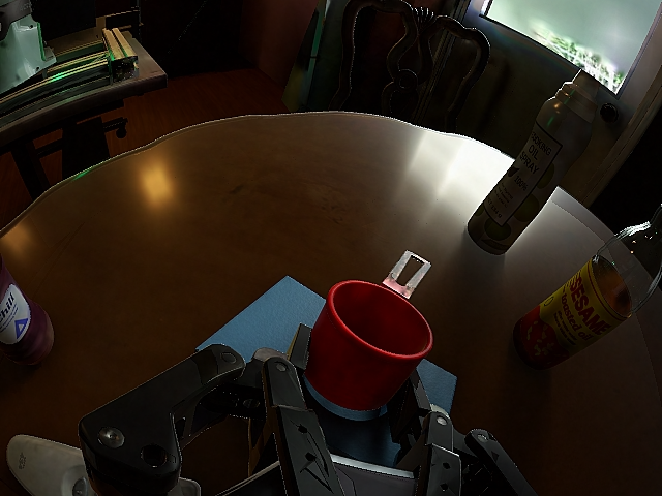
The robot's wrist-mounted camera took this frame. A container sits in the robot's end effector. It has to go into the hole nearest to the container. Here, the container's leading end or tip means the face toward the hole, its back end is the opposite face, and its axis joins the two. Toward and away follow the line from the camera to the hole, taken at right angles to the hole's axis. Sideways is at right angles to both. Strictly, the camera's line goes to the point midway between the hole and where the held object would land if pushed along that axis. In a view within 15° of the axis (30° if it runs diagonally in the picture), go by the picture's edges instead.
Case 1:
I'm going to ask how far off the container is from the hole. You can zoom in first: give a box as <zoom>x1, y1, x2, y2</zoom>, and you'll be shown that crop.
<zoom>220, 280, 420, 480</zoom>
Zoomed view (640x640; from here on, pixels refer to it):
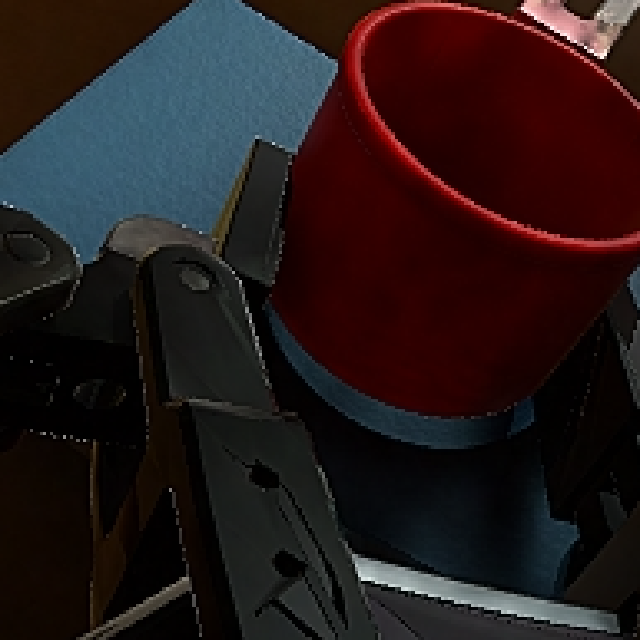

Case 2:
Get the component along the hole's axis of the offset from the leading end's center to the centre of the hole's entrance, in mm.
10 mm

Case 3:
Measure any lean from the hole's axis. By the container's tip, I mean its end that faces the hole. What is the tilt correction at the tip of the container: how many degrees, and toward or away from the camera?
8° away from the camera

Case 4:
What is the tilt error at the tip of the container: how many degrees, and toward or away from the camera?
8° toward the camera

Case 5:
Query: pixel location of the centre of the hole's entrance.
(423, 299)

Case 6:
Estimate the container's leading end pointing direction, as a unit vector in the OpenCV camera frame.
[-0.37, 0.84, 0.40]

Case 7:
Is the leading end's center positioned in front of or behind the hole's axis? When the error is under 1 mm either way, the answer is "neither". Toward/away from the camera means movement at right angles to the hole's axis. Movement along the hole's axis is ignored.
in front

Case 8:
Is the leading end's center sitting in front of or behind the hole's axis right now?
in front

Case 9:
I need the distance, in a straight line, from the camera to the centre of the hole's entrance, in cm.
16.7 cm

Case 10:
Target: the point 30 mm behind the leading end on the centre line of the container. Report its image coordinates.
(501, 146)

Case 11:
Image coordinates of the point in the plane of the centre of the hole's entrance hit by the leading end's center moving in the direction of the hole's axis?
(389, 319)

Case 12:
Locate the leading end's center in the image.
(412, 287)

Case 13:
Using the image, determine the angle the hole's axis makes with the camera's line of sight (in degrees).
40 degrees
